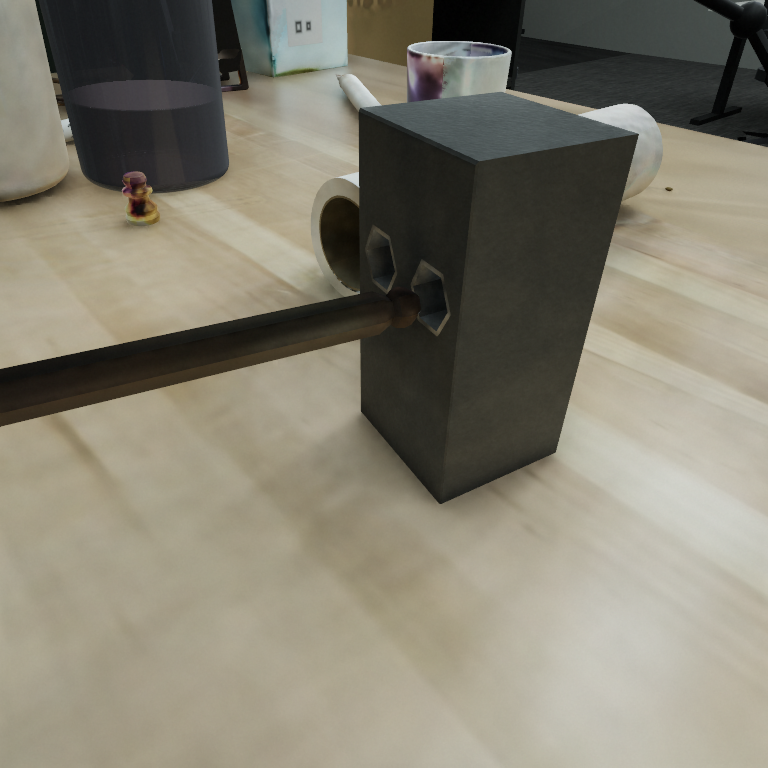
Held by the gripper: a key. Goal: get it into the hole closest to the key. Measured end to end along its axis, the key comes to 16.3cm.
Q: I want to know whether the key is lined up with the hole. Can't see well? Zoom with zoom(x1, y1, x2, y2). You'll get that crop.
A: zoom(280, 190, 510, 420)
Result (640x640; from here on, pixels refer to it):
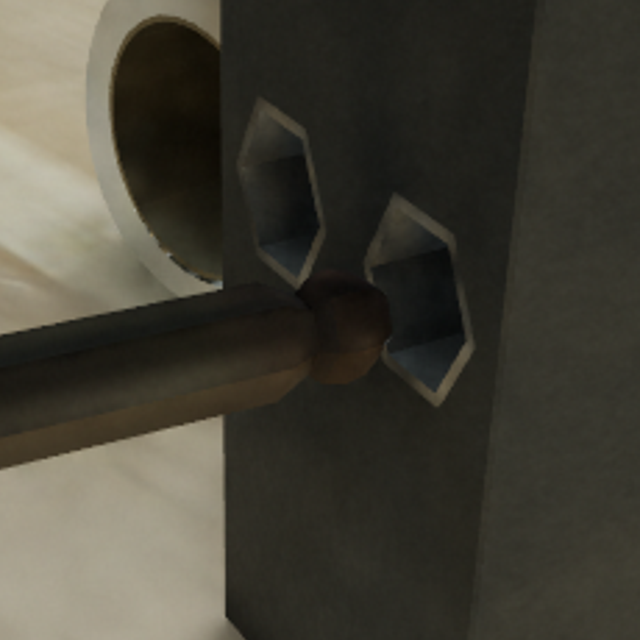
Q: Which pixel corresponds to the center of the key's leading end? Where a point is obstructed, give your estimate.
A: (375, 318)
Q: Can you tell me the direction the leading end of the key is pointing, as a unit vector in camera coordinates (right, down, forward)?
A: [0.86, -0.25, 0.46]
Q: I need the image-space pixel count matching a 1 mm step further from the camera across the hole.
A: 6.1
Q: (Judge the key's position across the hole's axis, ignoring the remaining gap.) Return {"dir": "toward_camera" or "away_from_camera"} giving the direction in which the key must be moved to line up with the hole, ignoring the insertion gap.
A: {"dir": "toward_camera"}
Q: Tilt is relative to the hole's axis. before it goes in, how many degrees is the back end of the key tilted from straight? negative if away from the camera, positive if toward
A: +3°
